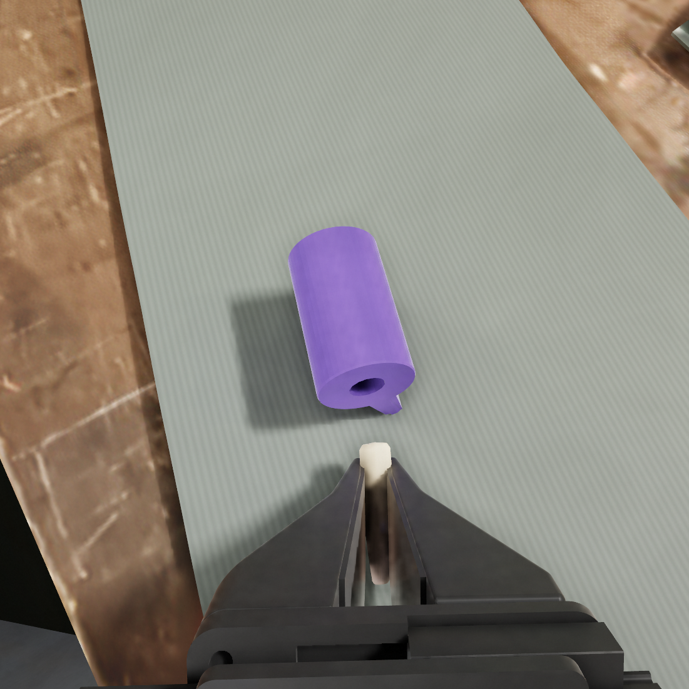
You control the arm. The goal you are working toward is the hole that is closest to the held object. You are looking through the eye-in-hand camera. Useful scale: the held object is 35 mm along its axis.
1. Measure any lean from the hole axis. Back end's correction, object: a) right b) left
a
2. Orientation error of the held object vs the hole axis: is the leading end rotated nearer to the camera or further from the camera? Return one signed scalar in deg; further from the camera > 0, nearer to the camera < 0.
-16
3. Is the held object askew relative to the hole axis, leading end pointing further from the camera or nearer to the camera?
Nearer
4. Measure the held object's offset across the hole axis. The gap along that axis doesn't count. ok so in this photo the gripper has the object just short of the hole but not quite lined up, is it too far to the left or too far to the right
too far to the left
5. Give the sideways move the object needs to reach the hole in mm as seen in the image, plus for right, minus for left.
+2 mm
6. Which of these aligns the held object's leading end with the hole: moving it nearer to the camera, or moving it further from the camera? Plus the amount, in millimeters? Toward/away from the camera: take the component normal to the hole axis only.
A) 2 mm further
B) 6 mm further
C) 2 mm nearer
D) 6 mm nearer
D
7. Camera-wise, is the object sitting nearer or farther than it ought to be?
farther
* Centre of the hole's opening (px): [367, 387]
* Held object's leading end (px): [374, 442]
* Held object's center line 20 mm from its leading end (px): [379, 521]
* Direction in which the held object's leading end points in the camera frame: [-0.07, -0.97, 0.22]
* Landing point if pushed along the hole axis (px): [362, 397]
